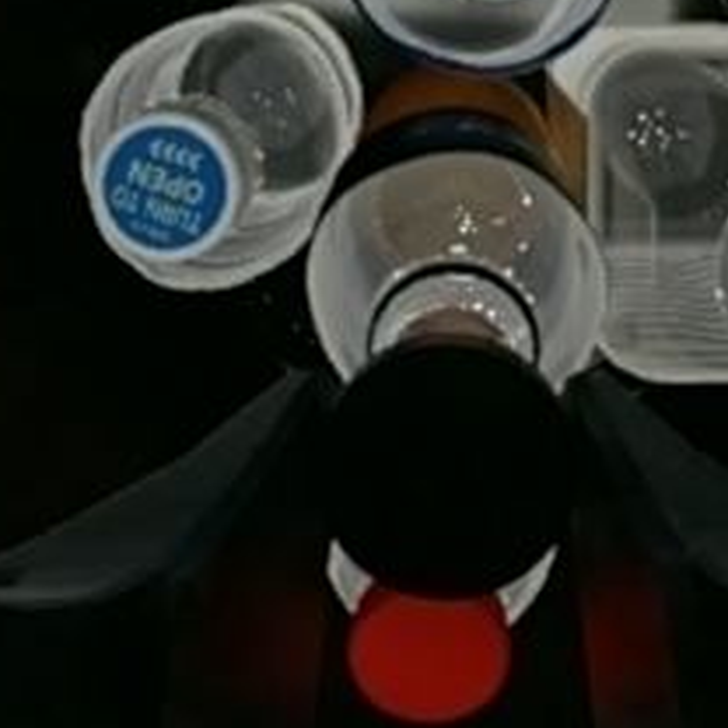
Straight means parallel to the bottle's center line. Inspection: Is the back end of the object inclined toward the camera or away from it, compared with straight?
The back end is inclined 10° toward the camera.
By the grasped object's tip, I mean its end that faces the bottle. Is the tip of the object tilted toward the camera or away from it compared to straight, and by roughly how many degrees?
Away from the camera, 10°
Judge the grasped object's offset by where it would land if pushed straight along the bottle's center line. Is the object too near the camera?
Yes
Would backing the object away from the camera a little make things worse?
No
